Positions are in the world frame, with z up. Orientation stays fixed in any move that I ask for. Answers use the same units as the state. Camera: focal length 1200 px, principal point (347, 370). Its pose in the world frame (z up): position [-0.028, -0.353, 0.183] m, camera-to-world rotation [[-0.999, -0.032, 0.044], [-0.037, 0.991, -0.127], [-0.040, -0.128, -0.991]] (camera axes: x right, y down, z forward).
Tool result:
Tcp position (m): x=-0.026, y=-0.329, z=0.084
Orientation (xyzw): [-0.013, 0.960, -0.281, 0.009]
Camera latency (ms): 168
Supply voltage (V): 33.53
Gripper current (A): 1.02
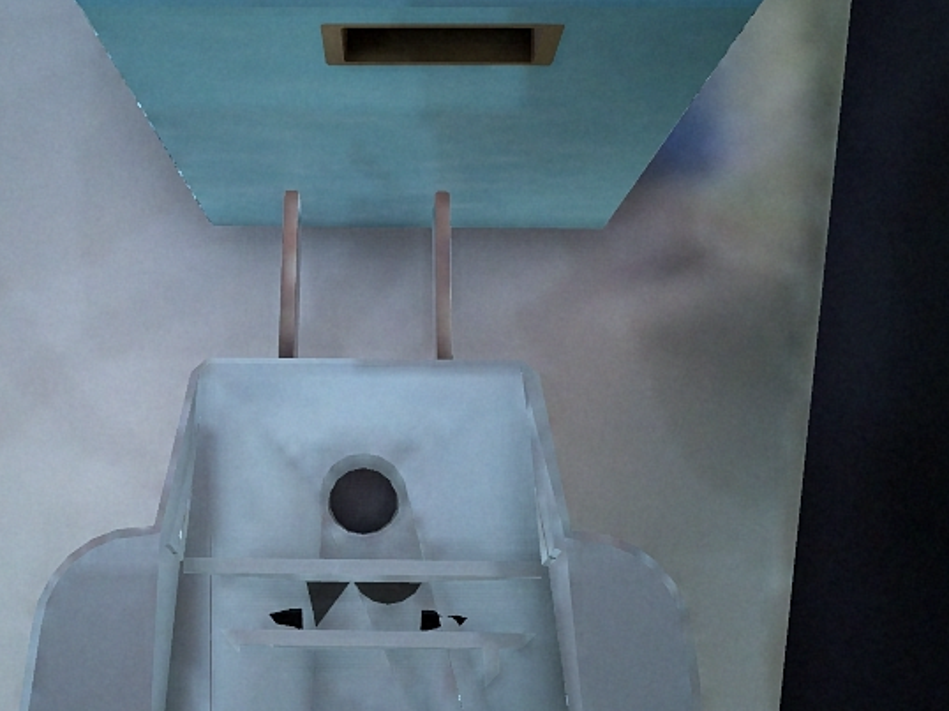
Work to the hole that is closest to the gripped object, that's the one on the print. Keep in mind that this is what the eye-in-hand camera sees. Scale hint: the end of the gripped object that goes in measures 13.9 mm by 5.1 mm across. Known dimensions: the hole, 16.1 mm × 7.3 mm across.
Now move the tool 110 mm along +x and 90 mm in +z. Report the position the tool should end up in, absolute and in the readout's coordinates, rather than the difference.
x=0.084, y=-0.329, z=0.174
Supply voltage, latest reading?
33.53 V
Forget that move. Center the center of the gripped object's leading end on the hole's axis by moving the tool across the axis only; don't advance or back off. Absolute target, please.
x=-0.032, y=-0.329, z=0.089
